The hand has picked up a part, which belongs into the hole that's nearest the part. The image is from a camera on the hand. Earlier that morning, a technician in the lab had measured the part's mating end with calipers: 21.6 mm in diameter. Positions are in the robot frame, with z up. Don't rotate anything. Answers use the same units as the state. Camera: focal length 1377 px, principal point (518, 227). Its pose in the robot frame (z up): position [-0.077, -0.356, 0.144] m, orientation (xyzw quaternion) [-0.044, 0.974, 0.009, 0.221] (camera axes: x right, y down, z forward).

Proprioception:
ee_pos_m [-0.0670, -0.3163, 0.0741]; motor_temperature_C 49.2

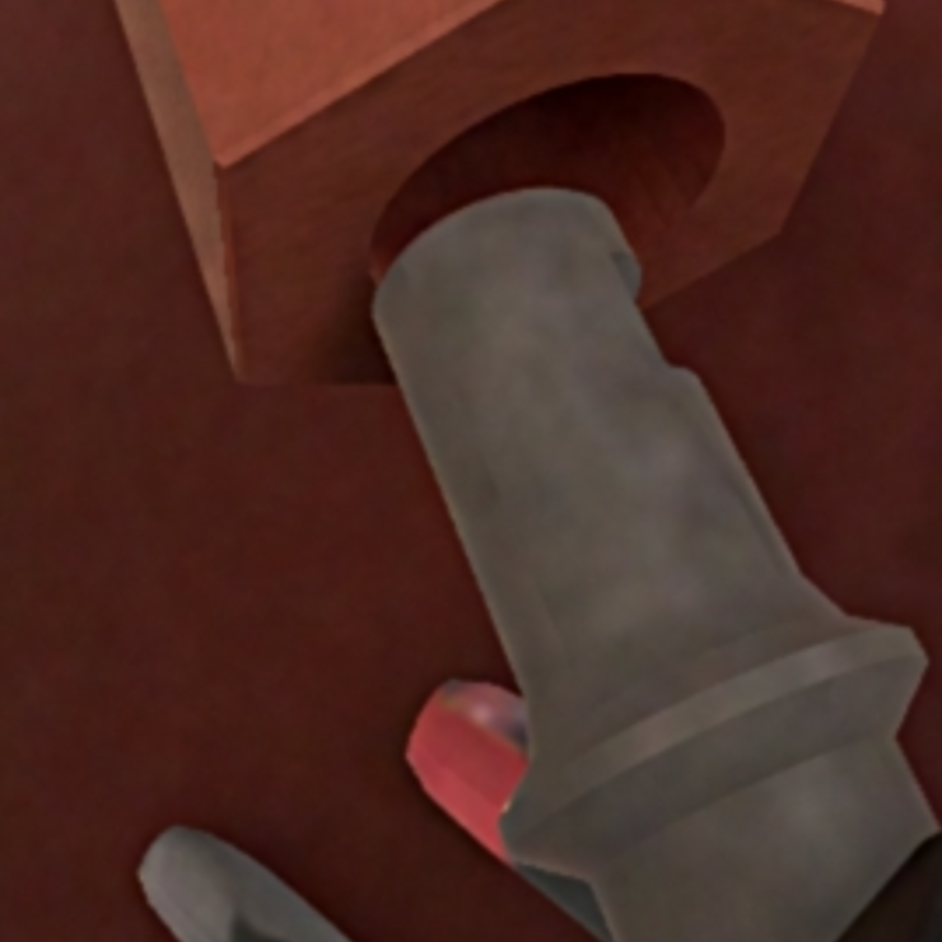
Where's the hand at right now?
[-0.0670, -0.3163, 0.0741]
